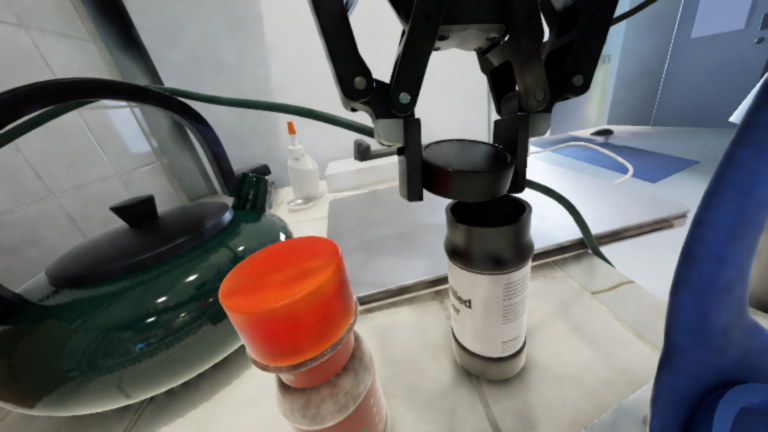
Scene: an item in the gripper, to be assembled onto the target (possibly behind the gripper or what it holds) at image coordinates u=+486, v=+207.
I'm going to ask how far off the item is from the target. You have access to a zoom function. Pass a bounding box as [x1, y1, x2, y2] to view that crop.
[380, 70, 600, 290]
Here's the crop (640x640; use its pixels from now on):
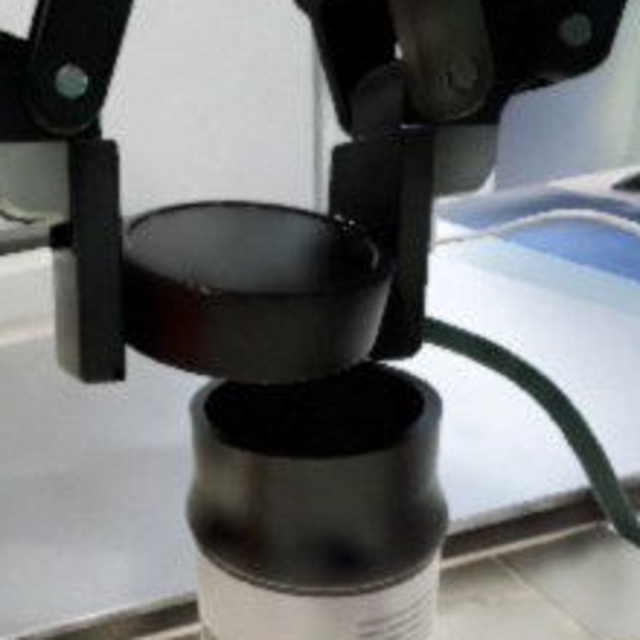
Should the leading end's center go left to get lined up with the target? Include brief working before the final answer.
Leading end at [235, 317], target at [308, 400]
Gap along the axis ≈ 13.9 mm
Pushed straight on, it lands at [238, 390]
Its miss has a component of 70.4 px left
Scale that way ≈ 5.98 px/mm
Offset = 70.4 / 5.98 = 11.8 mm
=> No
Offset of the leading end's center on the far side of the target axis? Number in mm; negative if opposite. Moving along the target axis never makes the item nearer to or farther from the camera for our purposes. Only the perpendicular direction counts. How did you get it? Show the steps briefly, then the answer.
Leading end at [235, 317], target at [308, 400]
Gap along the axis ≈ 13.9 mm
Pushed straight on, it lands at [238, 390]
Its miss has a component of 12.4 px away from the camera
Scale that way ≈ 2.4 px/mm
Offset = 12.4 / 2.4 = 5.2 mm
=> 5.2
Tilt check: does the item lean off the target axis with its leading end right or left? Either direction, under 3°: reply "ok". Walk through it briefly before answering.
Leading end at [235, 317]
10 mm back along its center line: [244, 263]
If it were straight, that would be at [232, 261]
The difference has a component of 11.4 px right
At about 6.23 px/mm, that's 11.4 / 6.23 = 1.8 mm
Its rear end leans asin(1.8 / 10) = 10° that way, so its leading end points left
=> Left
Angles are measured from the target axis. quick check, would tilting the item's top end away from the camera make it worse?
no
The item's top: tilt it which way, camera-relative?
Away from the camera.
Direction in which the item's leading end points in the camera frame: [0.02, 0.83, 0.56]
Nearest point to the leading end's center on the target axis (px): [309, 323]
